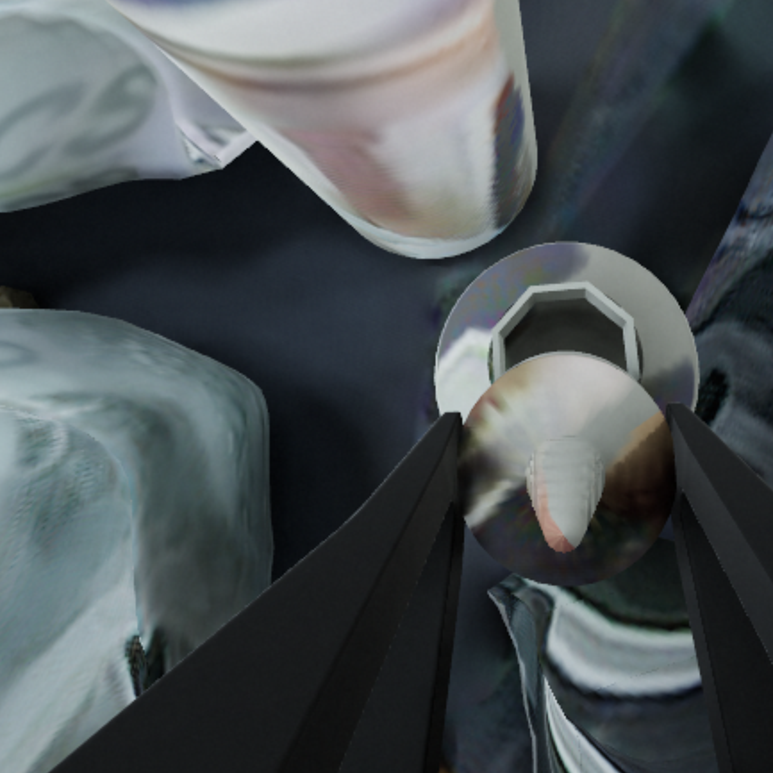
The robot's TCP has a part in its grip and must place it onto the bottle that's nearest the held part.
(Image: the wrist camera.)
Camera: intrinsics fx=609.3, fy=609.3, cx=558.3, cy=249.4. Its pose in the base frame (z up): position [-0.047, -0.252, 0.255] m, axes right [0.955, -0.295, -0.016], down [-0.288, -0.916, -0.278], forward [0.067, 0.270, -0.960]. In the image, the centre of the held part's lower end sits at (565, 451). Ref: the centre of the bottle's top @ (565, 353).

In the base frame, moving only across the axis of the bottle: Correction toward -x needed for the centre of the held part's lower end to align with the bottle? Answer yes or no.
No
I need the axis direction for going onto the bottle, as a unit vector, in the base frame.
[0.00, 0.00, -1.00]
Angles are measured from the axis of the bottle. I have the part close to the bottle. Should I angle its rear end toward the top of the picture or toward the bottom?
Top
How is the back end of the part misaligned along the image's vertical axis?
Tilted down
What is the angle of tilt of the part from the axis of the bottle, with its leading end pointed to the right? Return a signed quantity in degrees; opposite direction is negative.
0
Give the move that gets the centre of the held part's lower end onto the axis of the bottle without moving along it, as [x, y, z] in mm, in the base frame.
[5.4, 17.8, 0.0]
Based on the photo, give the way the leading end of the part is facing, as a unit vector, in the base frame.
[0.06, 0.18, -0.98]
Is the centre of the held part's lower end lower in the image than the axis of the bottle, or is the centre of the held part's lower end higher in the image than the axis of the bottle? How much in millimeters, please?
18.6 mm lower
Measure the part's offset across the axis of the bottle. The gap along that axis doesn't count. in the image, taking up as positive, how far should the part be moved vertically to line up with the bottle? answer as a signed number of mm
+18.6 mm
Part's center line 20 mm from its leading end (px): (565, 482)
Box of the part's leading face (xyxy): [467, 350, 665, 554]
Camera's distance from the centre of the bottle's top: 12.6 cm
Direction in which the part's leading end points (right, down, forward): [0.02, 0.09, 1.00]
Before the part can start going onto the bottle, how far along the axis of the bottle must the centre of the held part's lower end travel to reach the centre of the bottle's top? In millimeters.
Hard to tell from nearly end-on: about 3 to 16 mm. A side view would help.
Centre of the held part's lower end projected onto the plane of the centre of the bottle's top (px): (566, 450)
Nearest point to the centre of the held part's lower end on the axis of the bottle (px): (565, 350)
